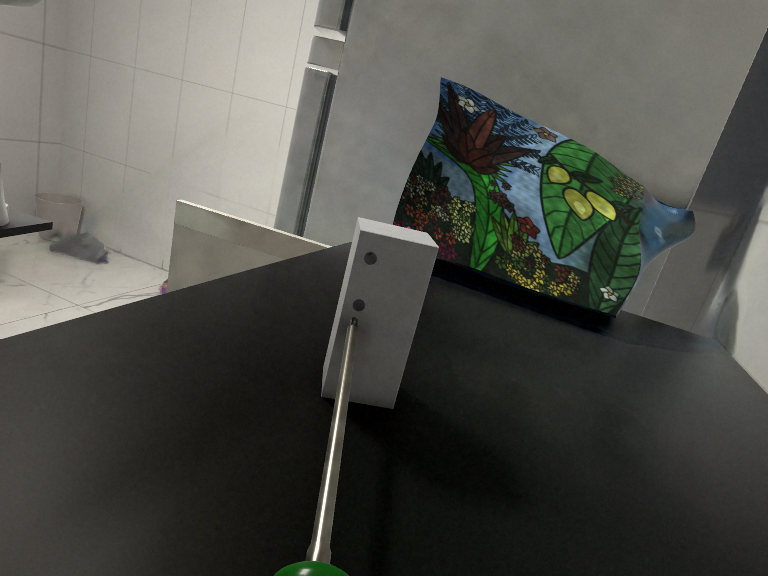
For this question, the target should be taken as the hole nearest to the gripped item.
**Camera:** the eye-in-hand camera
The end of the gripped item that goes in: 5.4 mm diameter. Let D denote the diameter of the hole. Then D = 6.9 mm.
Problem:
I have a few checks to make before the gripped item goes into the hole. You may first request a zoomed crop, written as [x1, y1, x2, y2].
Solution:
[300, 270, 400, 370]
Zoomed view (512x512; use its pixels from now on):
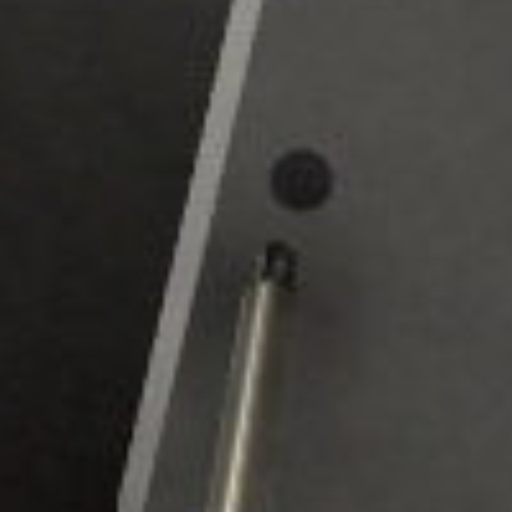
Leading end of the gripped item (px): [278, 244]
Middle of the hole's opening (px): [301, 180]
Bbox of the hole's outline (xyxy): [269, 149, 334, 211]
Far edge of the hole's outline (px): [304, 211]
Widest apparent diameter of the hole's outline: 66 px
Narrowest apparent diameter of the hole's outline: 61 px
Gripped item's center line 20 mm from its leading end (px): [263, 340]
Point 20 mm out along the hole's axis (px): [309, 251]
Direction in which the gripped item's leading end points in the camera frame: [0.02, -0.41, 0.91]
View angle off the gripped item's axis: 28.1°
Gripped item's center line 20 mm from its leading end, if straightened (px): [283, 320]
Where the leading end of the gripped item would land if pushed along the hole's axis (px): [277, 236]
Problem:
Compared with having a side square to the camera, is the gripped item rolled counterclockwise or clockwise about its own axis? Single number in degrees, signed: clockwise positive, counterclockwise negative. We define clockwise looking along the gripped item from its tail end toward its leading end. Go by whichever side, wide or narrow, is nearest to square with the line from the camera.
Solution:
2.6
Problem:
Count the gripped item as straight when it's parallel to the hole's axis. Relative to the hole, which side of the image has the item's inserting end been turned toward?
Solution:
Right
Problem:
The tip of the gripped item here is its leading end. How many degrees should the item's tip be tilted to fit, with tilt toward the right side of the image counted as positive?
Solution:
-6.3°
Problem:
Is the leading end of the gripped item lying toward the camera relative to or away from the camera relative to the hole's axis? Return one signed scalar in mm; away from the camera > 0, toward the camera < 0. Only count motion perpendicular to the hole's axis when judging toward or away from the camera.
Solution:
6
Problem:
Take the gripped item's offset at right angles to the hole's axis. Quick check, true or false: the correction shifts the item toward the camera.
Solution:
True
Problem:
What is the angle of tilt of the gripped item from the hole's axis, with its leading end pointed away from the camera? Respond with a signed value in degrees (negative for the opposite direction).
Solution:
-5.6
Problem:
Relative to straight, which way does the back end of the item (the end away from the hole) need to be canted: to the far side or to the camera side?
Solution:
Camera side
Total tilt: 8.5°
